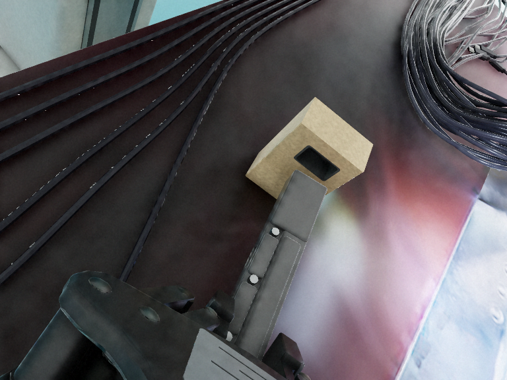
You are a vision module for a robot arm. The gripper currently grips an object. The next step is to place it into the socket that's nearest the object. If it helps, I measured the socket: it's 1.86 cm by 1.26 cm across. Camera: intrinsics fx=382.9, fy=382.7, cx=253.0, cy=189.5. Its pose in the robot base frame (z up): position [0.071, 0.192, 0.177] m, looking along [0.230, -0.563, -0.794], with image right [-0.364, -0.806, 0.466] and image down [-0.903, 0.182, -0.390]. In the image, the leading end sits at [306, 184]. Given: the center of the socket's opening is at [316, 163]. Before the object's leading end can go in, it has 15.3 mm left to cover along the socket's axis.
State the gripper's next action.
Roll the object 8° clockwise, as seen from its back end. Shift the object 0.8 mm away from the camera. Then guide it straight in.
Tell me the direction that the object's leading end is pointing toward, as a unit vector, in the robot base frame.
[0.63, -0.77, -0.02]
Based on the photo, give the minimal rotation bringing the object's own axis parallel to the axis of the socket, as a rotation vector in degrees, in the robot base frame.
[-1, -1, 0]
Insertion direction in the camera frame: [0.40, -0.71, 0.58]
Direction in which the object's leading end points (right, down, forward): [0.38, -0.70, 0.60]
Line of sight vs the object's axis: 49°
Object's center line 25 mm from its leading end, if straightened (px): [288, 223]
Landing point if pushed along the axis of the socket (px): [316, 162]
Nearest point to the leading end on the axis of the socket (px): [306, 185]
